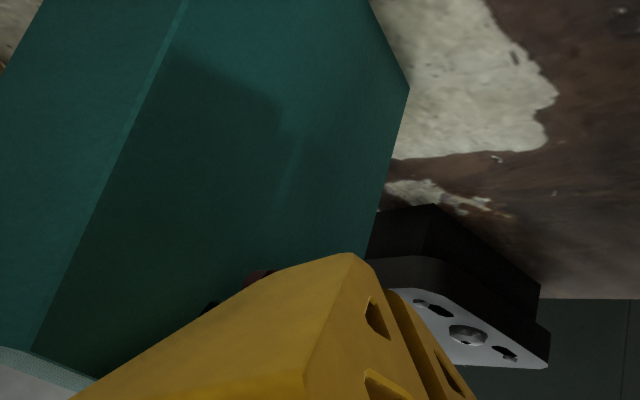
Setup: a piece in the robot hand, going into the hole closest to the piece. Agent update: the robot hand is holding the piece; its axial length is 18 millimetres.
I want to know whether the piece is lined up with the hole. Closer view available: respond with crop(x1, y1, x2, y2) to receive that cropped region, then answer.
crop(100, 160, 340, 400)
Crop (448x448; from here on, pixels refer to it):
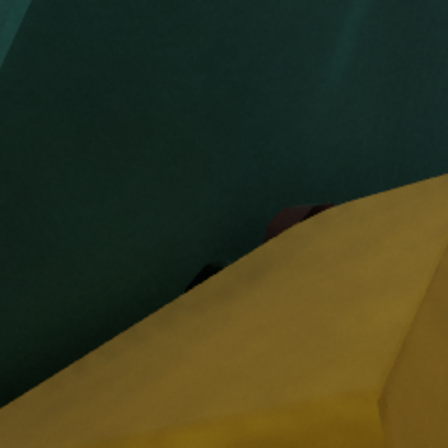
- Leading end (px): (297, 259)
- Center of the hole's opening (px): (215, 325)
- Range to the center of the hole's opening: 10.1 cm
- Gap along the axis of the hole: 6 mm
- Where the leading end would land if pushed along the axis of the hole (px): (235, 250)
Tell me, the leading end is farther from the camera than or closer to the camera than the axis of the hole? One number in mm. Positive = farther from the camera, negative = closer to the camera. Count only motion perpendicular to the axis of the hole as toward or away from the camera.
+1
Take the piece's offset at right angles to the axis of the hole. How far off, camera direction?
1 mm too far from the camera.
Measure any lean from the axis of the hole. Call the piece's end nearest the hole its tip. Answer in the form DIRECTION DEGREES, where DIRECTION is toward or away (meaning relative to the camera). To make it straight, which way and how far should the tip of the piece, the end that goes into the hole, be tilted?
toward 9
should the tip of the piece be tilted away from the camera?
no
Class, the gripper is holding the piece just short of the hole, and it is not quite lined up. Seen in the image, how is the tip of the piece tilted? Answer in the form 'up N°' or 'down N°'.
down 7°
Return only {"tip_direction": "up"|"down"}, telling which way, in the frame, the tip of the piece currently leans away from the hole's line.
{"tip_direction": "down"}
